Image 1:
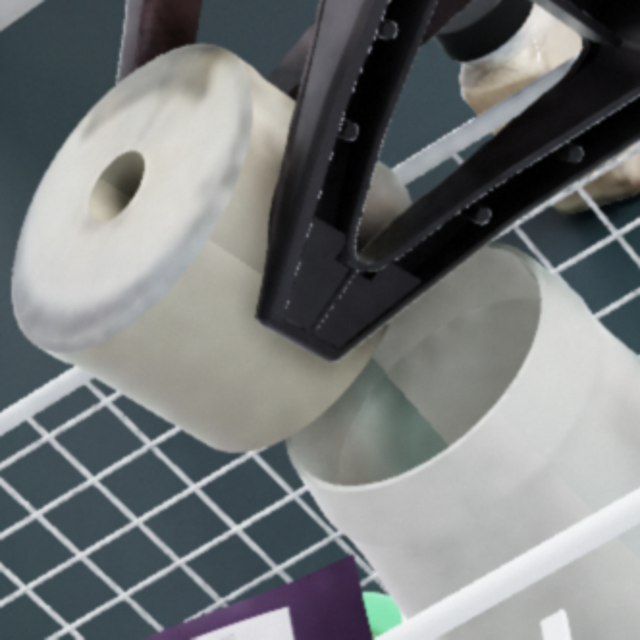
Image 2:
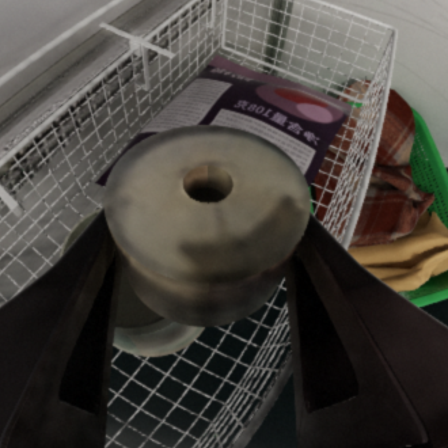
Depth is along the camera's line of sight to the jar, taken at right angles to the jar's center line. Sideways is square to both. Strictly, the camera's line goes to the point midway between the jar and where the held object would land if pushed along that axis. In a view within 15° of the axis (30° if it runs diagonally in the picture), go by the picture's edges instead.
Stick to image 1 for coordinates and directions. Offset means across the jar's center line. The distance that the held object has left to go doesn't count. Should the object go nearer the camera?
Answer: Yes
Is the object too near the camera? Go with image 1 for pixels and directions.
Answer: No
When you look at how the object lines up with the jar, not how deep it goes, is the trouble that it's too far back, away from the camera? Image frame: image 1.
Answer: Yes
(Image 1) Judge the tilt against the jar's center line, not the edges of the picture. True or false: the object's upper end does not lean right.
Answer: true
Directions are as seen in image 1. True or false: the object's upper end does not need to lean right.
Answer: false
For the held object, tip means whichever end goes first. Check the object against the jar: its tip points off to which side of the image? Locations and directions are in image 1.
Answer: Right
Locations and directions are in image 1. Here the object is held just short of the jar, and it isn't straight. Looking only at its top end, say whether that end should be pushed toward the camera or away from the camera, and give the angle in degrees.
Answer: Away from the camera, 2.2°
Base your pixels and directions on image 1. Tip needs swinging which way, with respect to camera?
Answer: Toward the camera.
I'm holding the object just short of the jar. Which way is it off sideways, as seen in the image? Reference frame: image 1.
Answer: Left.
